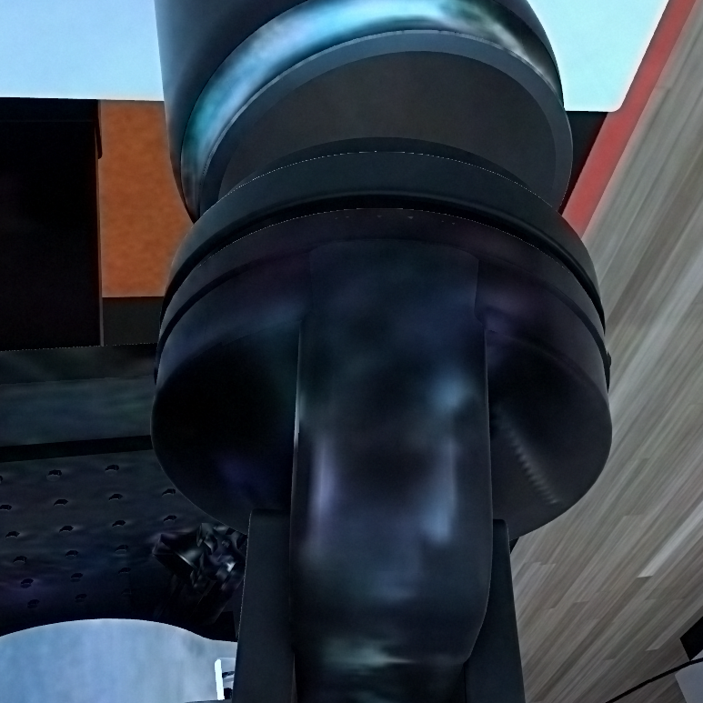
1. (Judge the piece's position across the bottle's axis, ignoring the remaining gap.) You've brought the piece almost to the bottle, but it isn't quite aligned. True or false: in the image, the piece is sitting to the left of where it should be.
True
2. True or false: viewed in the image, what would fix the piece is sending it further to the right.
True
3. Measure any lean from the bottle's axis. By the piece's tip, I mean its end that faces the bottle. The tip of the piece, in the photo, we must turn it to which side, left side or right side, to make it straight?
left
